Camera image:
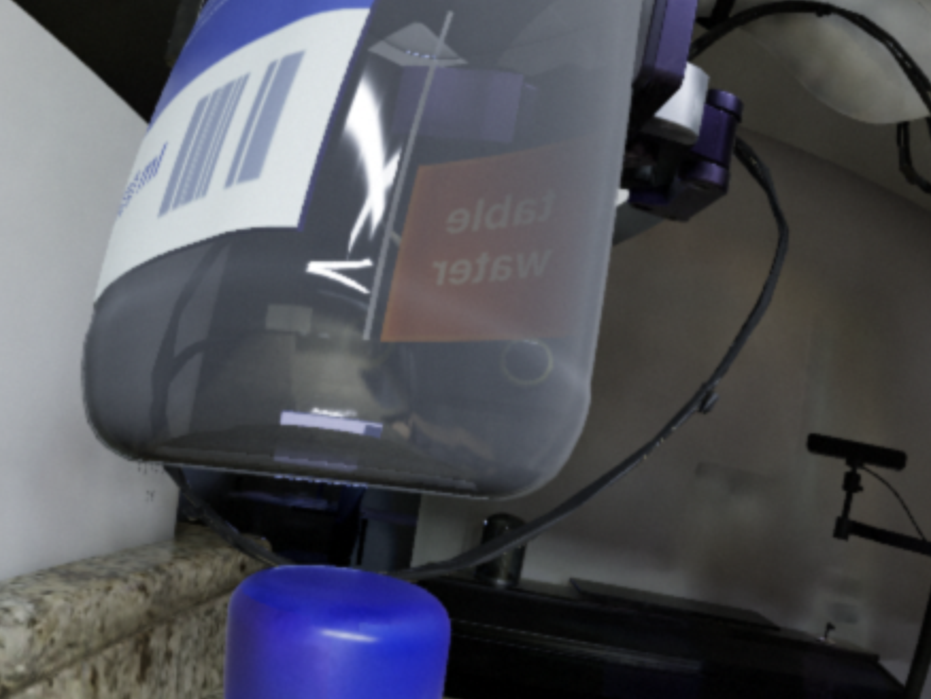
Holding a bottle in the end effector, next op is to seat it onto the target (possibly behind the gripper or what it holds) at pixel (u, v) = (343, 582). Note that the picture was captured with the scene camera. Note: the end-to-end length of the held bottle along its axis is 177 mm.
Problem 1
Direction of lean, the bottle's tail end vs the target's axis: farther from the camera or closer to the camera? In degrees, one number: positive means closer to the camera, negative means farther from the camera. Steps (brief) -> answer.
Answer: If it were straight, the bottle would be seen about 88° from end-on
It's seen about 89° from end-on
Its tail end leans 89 - 88 = 1° farther from the camera, so its lower end points closer to the camera
Answer: -1
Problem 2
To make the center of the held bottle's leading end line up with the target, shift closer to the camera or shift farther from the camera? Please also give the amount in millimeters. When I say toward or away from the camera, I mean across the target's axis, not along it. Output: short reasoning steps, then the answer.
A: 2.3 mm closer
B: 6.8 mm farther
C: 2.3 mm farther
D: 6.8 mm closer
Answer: Lower end at (315, 477), target at (343, 582)
Gap along the axis ≈ 13.2 mm
Pushed straight on, it lands at (302, 573)
Its miss has a component of 3.4 px farther from the camera
Scale that way ≈ 1.51 px/mm
Offset = 3.4 / 1.51 = 2.3 mm
Answer: A
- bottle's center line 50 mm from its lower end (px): (382, 144)
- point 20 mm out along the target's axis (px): (366, 432)
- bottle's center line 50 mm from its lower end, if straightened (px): (390, 143)
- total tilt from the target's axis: 2°
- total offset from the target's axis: 6.2 mm
